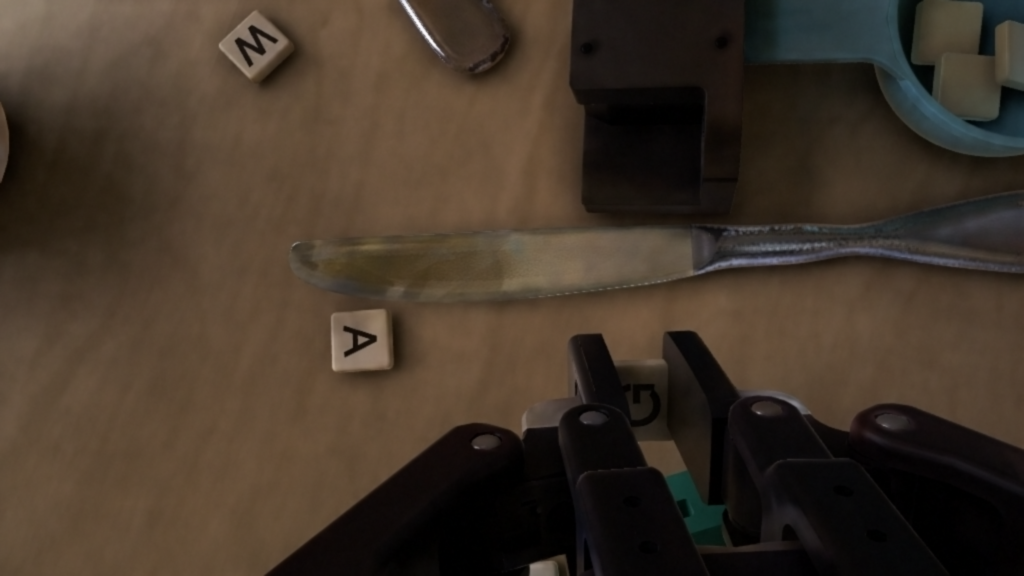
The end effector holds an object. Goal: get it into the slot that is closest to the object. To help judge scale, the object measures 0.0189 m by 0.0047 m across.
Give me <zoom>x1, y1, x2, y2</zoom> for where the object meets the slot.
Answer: <zoom>500, 276, 800, 576</zoom>
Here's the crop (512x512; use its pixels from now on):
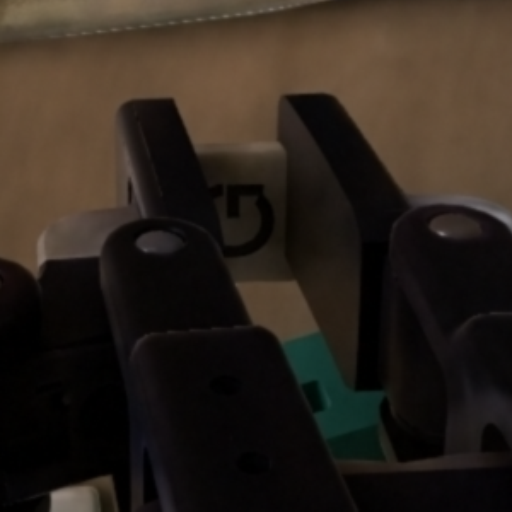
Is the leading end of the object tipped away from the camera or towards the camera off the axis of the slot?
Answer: Towards
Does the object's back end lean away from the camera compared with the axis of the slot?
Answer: Yes
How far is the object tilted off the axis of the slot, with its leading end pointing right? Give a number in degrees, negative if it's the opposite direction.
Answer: -13
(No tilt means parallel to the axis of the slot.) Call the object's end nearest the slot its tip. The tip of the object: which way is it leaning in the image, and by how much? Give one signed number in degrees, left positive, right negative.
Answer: 13°
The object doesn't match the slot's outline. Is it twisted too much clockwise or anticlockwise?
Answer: clockwise
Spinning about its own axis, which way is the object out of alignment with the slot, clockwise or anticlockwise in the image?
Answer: It's out clockwise.
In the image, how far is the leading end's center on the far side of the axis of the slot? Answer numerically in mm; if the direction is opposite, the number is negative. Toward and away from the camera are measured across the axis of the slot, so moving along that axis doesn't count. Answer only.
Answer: -0.4
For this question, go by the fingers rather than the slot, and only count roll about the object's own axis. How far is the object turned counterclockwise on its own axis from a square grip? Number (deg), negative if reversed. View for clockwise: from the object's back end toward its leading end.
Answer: -6
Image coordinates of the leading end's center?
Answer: (230, 278)
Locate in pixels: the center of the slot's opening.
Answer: (254, 414)
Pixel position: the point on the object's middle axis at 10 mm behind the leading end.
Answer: (228, 209)
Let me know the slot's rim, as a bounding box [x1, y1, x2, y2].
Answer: [178, 378, 334, 451]
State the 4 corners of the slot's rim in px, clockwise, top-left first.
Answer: (178, 421), (319, 378), (334, 407), (187, 451)
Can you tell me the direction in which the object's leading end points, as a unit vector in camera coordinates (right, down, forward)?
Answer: [0.06, 0.97, 0.24]
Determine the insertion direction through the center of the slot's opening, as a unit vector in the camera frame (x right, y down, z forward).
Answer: [0.29, 0.91, 0.29]
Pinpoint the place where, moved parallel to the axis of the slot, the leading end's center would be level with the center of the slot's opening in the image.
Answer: (268, 412)
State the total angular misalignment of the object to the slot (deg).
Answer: 14
